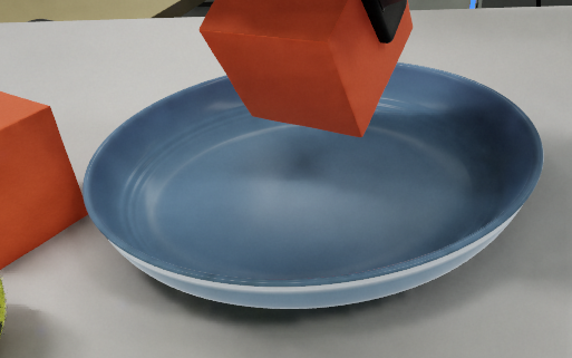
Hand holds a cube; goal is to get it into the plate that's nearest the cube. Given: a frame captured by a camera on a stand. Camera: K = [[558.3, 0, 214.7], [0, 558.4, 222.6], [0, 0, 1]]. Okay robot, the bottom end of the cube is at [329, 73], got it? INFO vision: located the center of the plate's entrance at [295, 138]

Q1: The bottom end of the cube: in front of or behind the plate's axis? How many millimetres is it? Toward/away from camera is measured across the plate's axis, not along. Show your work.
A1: Leading end at [329, 73], plate at [295, 138]
Gap along the axis ≈ 17.2 mm
Pushed straight in, it lands at [330, 107]
Its miss has a component of 27.9 px away from the viewer
Scale that way ≈ 0.92 px/mm
Offset = 27.9 / 0.92 = 30.3 mm
Final answer: 30.3 mm behind

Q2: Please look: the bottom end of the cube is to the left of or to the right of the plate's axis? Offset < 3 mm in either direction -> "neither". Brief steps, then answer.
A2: Leading end at [329, 73], plate at [295, 138]
Gap along the axis ≈ 17.2 mm
Pushed straight in, it lands at [330, 107]
Its miss has a component of 36.8 px to the right
Scale that way ≈ 2.12 px/mm
Offset = 36.8 / 2.12 = 17.4 mm
Final answer: right

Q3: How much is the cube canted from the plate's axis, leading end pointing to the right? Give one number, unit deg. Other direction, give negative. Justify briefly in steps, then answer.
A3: Leading end at [329, 73]
30 mm back along its center line: [312, 30]
If it were straight, that would be at [327, 10]
The difference has a component of 16.6 px to the left
At about 2.3 px/mm, that's 16.6 / 2.3 = 7.2 mm
Its tail end leans asin(7.2 / 30) = 14° that way, so its leading end points to the right
Final answer: 14

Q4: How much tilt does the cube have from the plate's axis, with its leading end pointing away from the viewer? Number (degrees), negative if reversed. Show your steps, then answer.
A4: If it were straight, the cube would be seen about 69° from end-on
It's seen about 42° from end-on
Its tail end leans 69 - 42 = 27° toward the viewer, so its leading end points away from the viewer
Final answer: 27
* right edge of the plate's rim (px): [523, 119]
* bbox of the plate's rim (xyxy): [88, 60, 534, 277]
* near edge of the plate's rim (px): [295, 278]
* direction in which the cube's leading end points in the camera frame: [0.42, 0.41, 0.81]
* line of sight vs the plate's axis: 63 degrees
